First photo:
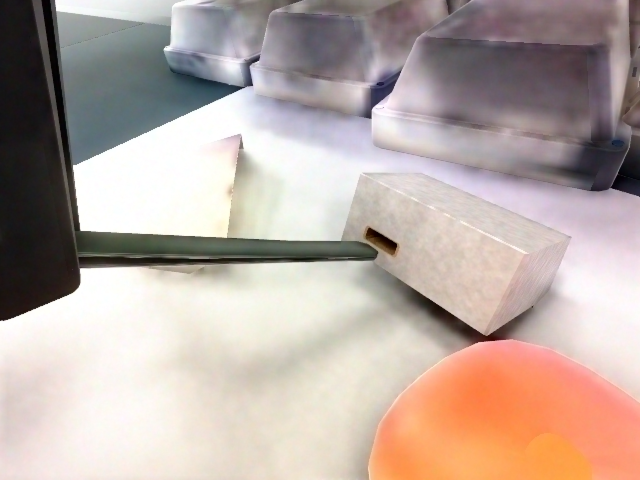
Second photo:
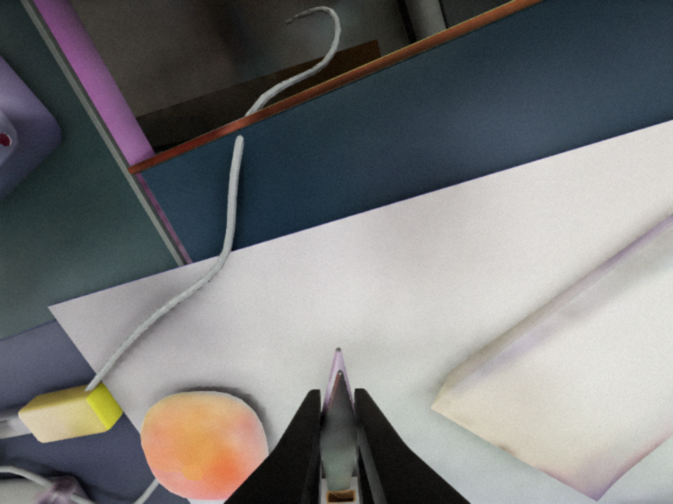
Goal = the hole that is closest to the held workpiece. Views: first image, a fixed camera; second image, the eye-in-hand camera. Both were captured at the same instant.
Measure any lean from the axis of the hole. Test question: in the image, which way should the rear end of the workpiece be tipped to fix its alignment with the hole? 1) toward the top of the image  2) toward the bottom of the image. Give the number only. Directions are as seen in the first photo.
2
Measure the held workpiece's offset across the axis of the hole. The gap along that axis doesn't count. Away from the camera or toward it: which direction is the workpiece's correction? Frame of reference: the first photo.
Toward the camera.
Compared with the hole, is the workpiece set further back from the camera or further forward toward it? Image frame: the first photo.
Further back
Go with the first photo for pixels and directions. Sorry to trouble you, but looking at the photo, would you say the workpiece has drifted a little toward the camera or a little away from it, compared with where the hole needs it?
away
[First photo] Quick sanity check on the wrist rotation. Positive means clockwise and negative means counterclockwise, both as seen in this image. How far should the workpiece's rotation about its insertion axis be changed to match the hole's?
4.0°
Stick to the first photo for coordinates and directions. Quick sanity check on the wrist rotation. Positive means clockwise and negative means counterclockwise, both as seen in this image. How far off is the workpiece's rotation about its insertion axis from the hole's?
-4.0°
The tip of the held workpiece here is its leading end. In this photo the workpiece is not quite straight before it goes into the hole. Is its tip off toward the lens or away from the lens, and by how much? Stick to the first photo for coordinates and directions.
Toward the lens, 11.6°
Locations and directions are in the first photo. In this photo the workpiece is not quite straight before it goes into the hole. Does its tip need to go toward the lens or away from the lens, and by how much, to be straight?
Away from the lens, 11.6°
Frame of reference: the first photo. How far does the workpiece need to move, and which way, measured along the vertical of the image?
2.3 mm toward the top
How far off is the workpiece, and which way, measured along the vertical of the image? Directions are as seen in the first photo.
2.3 mm toward the bottom
